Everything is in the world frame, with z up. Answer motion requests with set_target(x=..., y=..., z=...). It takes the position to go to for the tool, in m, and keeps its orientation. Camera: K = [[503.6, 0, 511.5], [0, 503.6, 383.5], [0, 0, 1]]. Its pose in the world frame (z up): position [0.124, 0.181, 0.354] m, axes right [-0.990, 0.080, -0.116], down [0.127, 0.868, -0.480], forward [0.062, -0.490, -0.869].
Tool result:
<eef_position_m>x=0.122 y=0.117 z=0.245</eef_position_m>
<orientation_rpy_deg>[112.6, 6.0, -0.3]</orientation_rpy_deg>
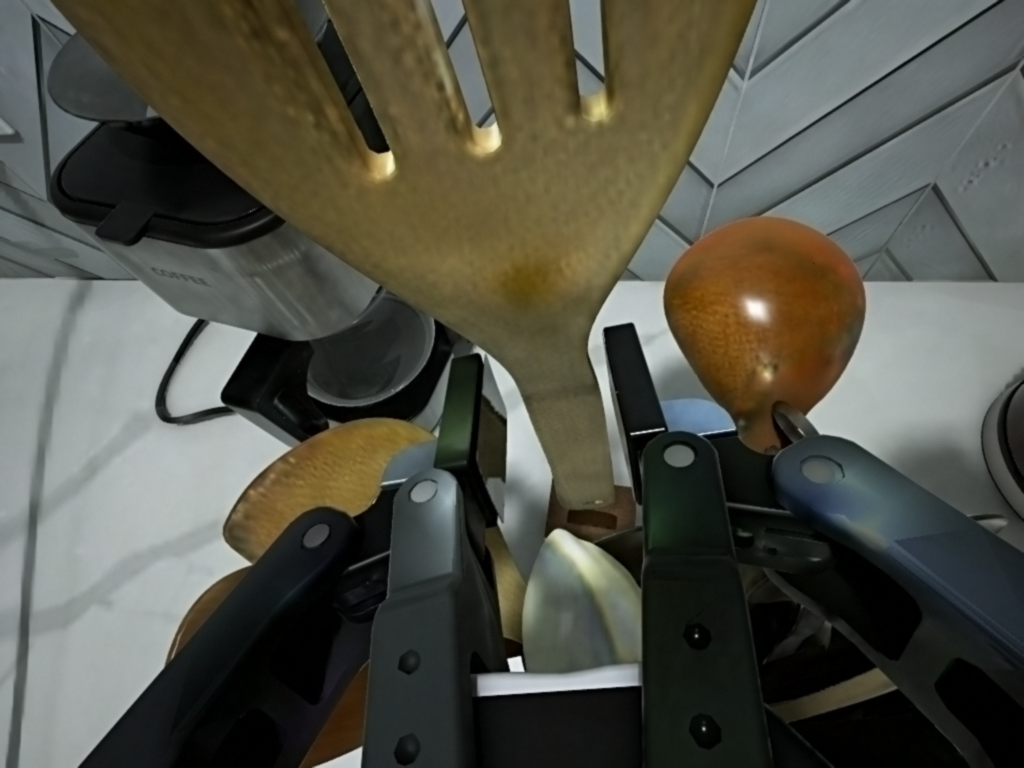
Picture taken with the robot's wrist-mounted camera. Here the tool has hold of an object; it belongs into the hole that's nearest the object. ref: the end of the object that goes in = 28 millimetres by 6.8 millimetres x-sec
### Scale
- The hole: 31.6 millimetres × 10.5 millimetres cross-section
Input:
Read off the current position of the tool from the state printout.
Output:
x=0.122 y=0.117 z=0.245
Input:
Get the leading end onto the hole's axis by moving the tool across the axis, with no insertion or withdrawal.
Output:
set_target(x=0.119, y=0.112, z=0.245)
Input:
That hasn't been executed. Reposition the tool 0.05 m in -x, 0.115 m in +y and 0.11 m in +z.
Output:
set_target(x=0.072, y=0.232, z=0.355)
